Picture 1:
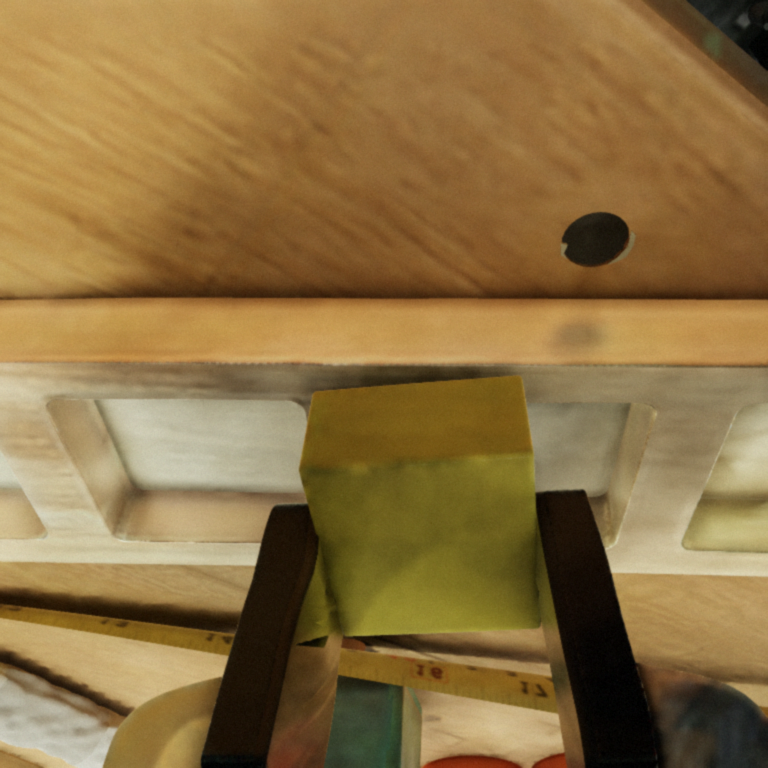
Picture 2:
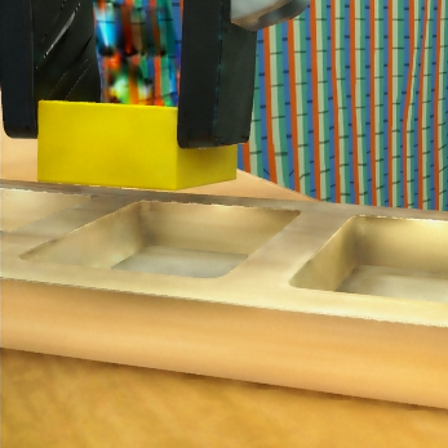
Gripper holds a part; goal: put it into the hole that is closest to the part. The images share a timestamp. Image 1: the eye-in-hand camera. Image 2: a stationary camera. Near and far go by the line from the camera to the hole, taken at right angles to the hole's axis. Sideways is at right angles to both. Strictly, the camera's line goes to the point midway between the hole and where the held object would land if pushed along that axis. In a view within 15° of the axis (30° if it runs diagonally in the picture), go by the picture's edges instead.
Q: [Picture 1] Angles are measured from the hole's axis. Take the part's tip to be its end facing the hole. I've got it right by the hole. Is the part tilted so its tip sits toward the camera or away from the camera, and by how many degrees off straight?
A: Tip away from the camera, 10°
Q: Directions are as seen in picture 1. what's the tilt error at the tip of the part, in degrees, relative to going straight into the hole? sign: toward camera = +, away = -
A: -10°
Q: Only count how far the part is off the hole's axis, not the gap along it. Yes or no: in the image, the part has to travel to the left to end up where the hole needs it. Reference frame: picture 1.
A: No
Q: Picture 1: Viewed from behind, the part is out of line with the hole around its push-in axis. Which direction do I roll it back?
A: Clockwise
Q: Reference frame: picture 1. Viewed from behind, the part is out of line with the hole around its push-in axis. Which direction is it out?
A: Counterclockwise
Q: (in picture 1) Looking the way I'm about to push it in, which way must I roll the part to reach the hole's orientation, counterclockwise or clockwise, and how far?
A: Clockwise, 6°.
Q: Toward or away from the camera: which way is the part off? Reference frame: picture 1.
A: Toward the camera
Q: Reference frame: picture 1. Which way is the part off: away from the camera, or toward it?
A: toward
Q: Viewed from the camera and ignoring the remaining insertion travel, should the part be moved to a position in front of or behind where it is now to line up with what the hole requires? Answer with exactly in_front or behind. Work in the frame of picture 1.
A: behind
